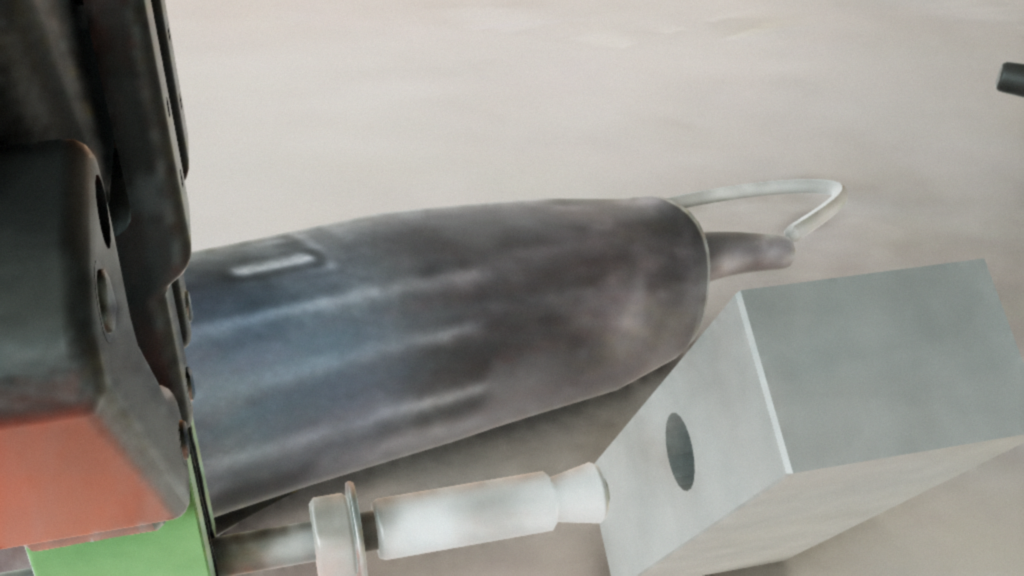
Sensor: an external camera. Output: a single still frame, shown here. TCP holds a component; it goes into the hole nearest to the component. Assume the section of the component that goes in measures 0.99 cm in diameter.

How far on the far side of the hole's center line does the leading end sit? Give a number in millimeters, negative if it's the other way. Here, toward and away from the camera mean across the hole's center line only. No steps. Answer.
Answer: -7.4
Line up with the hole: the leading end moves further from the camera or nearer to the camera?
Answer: Further
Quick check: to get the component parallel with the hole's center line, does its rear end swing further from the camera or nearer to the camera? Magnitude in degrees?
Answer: 0°
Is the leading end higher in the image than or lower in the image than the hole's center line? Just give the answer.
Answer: Lower
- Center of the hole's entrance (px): (679, 451)
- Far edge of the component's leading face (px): (598, 491)
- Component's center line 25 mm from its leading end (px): (456, 516)
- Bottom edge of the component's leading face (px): (610, 519)
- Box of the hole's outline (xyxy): [665, 412, 694, 491]
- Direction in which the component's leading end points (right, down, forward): [0.97, -0.13, 0.21]
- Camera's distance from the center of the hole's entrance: 20.5 cm
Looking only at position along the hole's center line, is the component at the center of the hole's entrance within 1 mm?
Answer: No
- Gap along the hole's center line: 16.3 mm
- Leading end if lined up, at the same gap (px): (590, 466)
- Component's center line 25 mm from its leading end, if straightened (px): (456, 515)
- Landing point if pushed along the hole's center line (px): (698, 475)
